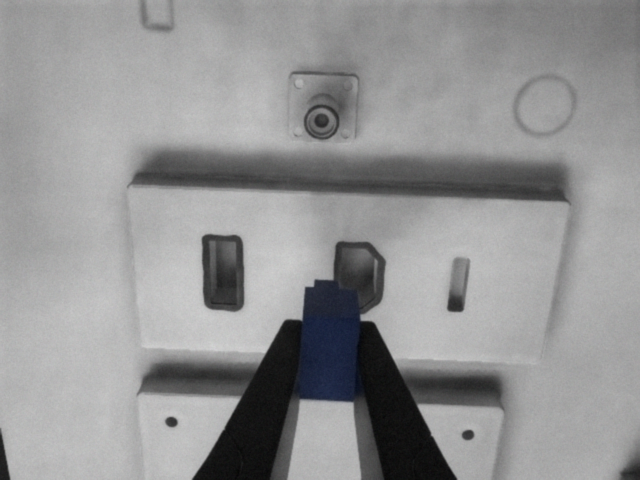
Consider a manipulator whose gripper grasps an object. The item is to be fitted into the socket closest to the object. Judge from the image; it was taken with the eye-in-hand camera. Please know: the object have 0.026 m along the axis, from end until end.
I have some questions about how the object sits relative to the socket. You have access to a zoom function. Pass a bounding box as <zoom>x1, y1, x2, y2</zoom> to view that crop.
<zoom>220, 210, 430, 420</zoom>
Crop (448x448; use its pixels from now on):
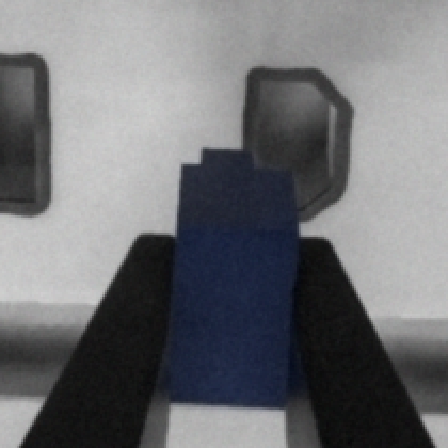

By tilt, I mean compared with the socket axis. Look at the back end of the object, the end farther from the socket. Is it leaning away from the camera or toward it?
Toward it
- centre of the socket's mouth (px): (295, 148)
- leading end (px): (231, 212)
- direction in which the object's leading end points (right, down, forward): [0.01, -0.32, 0.95]
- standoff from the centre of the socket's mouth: 13.2 mm
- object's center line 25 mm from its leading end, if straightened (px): (229, 328)
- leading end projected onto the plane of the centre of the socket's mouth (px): (232, 162)
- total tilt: 4°
